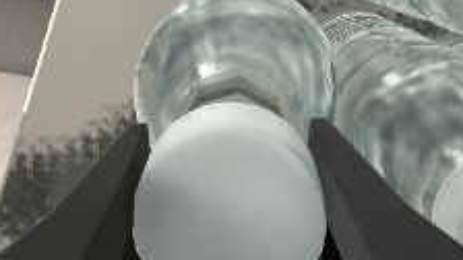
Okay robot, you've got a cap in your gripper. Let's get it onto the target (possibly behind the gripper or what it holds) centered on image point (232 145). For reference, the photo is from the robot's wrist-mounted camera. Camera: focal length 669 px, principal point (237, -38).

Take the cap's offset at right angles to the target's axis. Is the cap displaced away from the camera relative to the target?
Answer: Yes

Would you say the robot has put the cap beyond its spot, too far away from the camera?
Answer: Yes

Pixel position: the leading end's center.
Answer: (230, 187)

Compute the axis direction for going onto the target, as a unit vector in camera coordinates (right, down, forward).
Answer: [0.01, -0.01, 1.00]

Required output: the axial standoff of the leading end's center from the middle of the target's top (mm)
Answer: 19.3 mm

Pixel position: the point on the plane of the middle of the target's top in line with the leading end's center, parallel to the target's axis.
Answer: (233, 153)

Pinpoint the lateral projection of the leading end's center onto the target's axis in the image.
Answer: (229, 178)
